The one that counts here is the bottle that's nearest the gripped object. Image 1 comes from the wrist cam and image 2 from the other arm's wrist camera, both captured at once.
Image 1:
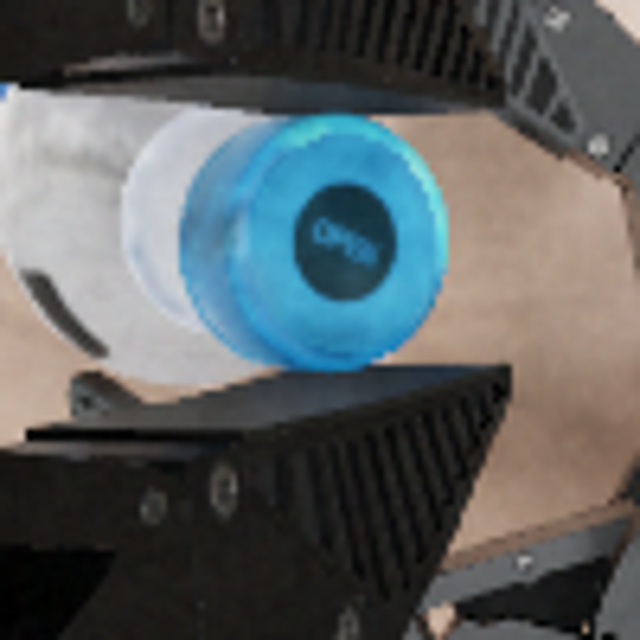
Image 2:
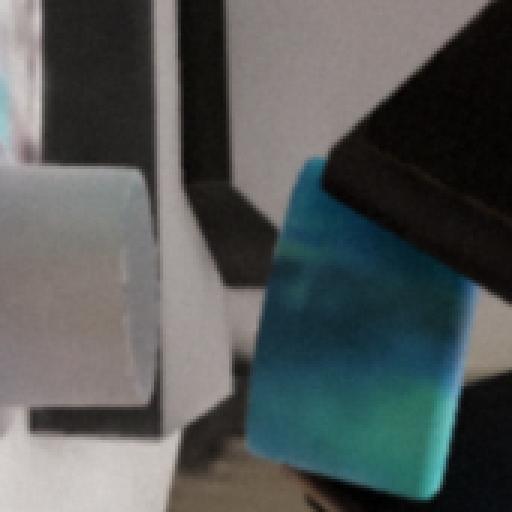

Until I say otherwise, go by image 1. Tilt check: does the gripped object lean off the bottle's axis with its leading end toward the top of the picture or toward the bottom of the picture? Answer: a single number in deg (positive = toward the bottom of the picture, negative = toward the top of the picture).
8
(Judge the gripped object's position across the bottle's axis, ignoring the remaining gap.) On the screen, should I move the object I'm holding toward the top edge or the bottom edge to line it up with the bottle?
bottom
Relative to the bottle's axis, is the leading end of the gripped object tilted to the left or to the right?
left
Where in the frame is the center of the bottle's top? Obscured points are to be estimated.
[259, 238]
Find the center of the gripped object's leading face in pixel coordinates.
[287, 242]
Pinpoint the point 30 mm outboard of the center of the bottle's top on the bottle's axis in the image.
[318, 284]
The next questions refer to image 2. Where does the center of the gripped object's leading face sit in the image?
[281, 303]
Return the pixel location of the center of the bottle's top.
[141, 284]
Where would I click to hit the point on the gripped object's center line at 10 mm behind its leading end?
[387, 329]
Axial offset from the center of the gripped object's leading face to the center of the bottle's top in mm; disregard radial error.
14 mm
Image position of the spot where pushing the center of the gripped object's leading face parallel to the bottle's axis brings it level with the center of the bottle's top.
[142, 301]
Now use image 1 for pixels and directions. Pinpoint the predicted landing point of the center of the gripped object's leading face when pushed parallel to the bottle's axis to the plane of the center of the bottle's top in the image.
[261, 224]
